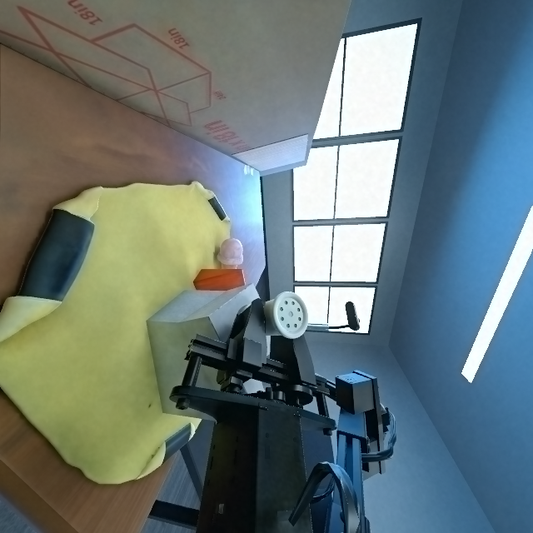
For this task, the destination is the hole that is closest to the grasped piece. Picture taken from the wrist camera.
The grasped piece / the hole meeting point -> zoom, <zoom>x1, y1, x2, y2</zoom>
<zoom>180, 250, 330, 400</zoom>
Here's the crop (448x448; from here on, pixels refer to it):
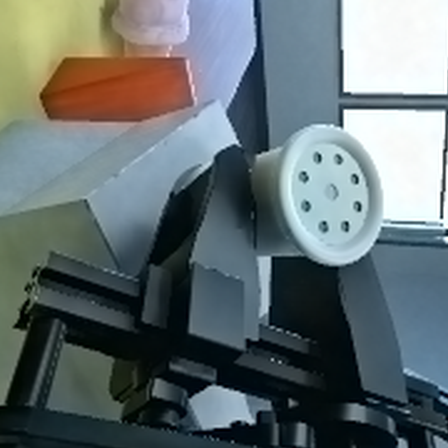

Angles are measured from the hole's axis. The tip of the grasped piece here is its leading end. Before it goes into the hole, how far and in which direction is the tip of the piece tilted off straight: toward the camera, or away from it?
19° away from the camera

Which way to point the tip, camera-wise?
Toward the camera.

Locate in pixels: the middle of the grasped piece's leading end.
x=224, y=212

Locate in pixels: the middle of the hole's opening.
x=207, y=222

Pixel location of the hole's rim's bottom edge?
x=214, y=283

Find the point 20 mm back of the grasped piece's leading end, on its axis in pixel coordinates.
x=261, y=205

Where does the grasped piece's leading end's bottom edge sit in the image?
x=231, y=267

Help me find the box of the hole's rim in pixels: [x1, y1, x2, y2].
[165, 164, 243, 283]

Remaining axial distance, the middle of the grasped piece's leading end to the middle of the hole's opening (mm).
7.3 mm

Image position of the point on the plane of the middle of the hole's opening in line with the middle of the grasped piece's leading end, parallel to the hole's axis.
x=205, y=215

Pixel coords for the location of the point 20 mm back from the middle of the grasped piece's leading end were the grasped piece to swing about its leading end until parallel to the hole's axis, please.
x=280, y=204

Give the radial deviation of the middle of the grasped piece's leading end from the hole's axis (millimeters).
2.0
